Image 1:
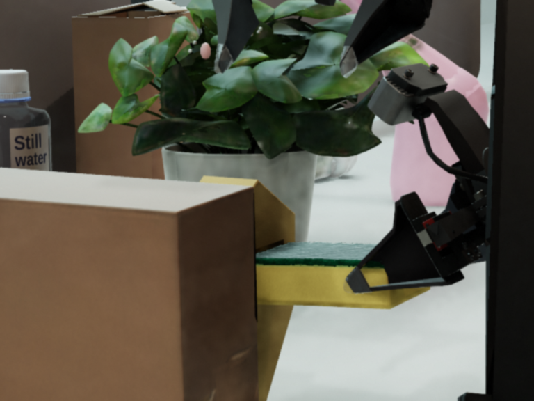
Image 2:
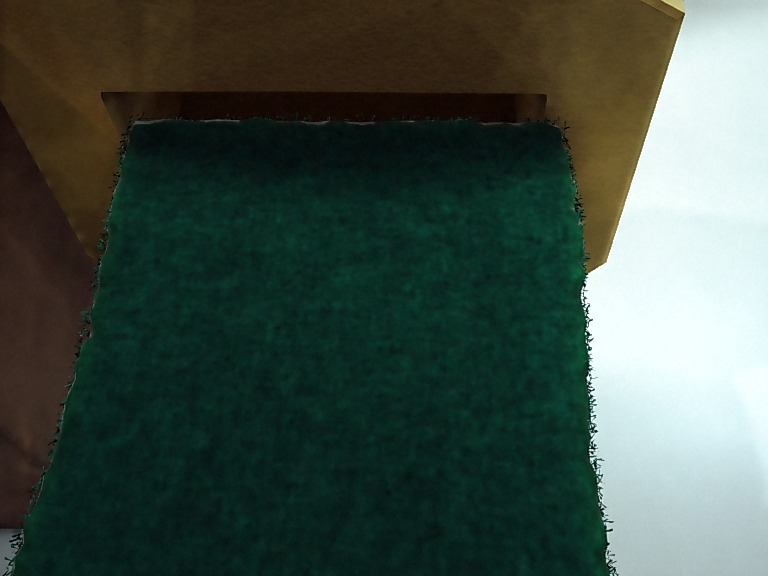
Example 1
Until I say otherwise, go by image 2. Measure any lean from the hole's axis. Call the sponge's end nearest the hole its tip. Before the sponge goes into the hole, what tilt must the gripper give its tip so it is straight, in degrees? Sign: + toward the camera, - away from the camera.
+4°
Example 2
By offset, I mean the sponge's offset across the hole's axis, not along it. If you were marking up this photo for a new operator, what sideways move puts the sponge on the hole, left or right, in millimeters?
Left, 3.9 mm
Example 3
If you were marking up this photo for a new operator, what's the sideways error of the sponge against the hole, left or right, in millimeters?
Right, 3.9 mm
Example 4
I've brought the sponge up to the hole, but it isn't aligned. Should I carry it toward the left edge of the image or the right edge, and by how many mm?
The left edge, 3.9 mm
